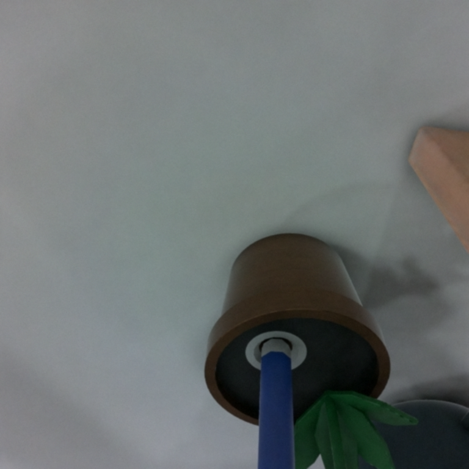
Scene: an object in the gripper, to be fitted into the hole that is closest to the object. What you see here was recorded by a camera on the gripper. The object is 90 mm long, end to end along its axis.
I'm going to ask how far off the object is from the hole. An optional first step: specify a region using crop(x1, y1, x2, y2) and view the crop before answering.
crop(210, 319, 360, 469)
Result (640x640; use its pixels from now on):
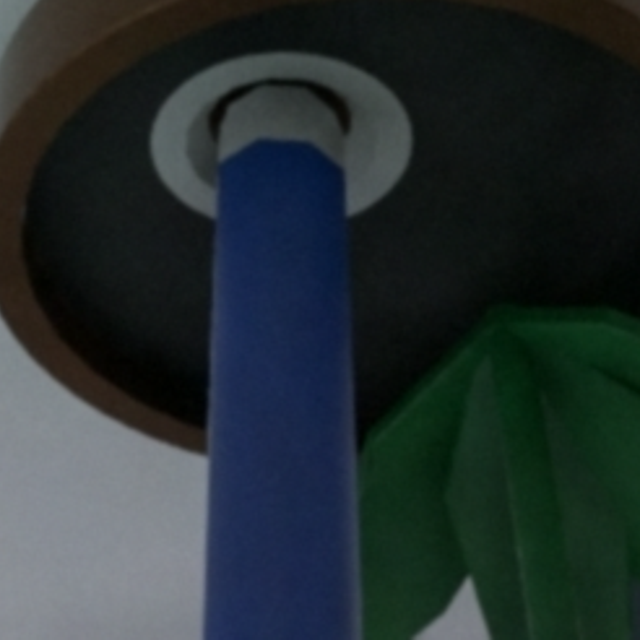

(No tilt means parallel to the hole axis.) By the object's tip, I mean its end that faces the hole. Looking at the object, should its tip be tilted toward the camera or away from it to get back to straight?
toward

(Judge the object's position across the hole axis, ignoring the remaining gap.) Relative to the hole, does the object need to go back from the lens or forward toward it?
Back from the lens, 4.4 mm.

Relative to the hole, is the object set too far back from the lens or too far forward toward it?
Too far forward toward the lens, 4.4 mm.

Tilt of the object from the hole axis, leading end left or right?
right

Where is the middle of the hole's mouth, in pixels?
[280, 144]

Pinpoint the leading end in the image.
[280, 121]

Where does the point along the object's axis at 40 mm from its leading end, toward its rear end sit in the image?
[280, 554]

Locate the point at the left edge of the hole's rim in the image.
[191, 148]

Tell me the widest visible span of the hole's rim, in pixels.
178 px

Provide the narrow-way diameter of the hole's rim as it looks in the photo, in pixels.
121 px

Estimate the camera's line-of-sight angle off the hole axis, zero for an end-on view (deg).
49°

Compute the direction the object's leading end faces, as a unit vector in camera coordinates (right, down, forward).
[0.07, -0.53, 0.85]

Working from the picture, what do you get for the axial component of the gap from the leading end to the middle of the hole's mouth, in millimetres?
1.4 mm

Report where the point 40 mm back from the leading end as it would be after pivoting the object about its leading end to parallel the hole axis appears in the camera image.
[306, 574]

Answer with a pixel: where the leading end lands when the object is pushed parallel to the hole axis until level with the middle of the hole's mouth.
[279, 109]
